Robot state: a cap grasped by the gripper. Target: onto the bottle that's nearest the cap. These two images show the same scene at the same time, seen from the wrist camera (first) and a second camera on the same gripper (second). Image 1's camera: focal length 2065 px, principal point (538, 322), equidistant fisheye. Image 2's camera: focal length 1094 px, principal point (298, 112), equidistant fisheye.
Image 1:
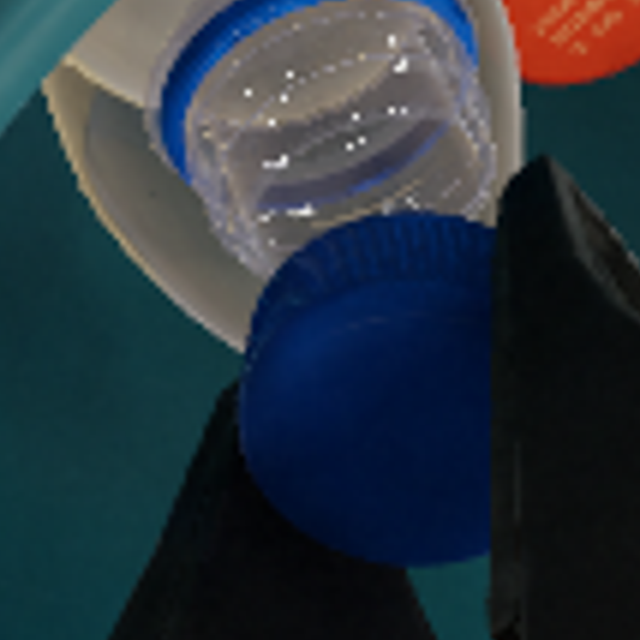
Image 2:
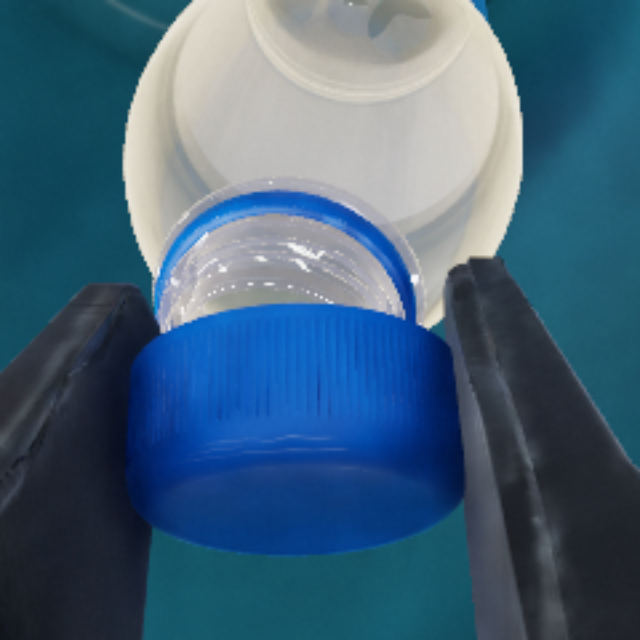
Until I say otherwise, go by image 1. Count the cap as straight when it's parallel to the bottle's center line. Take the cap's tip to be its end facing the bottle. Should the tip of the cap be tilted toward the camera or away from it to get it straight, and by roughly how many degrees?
Toward the camera, 26°

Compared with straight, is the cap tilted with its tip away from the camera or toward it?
It's tilted with its tip away from the camera.

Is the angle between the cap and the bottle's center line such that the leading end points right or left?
right

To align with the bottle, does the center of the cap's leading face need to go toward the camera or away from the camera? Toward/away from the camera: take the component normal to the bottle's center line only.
toward

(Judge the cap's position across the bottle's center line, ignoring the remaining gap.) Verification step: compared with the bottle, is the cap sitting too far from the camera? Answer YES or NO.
YES
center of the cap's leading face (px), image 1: (418, 355)
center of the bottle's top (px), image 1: (368, 204)
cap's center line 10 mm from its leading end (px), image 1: (413, 423)
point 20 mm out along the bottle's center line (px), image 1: (446, 381)
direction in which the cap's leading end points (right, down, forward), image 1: [0.00, -0.56, 0.83]
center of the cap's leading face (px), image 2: (295, 383)
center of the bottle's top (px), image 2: (269, 378)
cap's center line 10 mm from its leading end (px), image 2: (297, 484)
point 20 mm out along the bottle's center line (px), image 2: (240, 501)
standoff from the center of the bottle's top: 11.4 mm
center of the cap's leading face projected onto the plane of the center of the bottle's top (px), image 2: (307, 320)
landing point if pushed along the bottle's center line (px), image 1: (376, 259)
